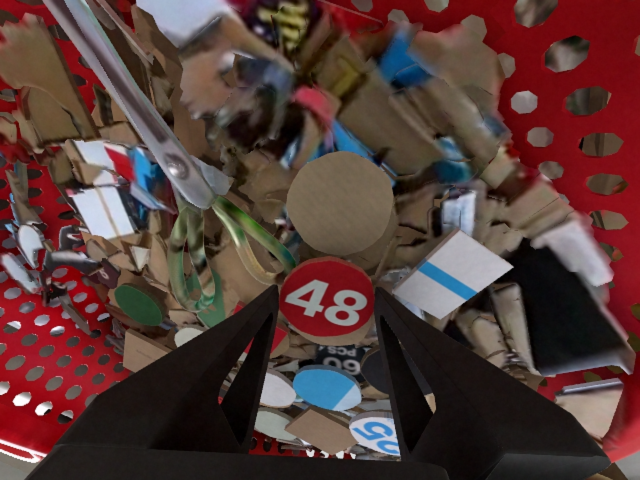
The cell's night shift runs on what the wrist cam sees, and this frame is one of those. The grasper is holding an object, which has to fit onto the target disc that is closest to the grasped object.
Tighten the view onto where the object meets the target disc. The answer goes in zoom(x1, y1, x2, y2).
zoom(230, 120, 460, 350)
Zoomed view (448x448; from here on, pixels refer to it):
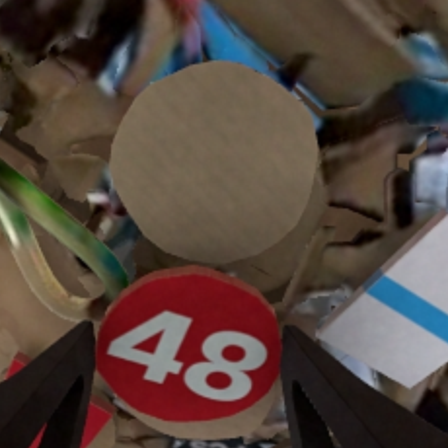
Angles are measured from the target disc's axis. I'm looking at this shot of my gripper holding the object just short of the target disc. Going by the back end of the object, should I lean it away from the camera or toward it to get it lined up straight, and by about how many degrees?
Away from the camera, 2°
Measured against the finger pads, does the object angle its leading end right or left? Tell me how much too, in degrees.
Unclear from this view: somewhere between 26° left and 12° right. I'd look again from closer, or from another side.
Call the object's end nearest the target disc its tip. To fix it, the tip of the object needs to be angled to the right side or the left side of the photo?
It needs to be angled to the right side.
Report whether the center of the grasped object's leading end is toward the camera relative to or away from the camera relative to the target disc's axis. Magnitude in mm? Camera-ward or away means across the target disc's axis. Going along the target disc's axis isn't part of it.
22.1 mm toward
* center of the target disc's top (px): (189, 380)
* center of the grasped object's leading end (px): (187, 347)
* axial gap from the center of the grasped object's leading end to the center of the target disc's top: 7.9 mm
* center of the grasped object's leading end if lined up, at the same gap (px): (185, 399)
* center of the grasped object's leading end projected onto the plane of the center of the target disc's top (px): (191, 330)
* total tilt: 9°
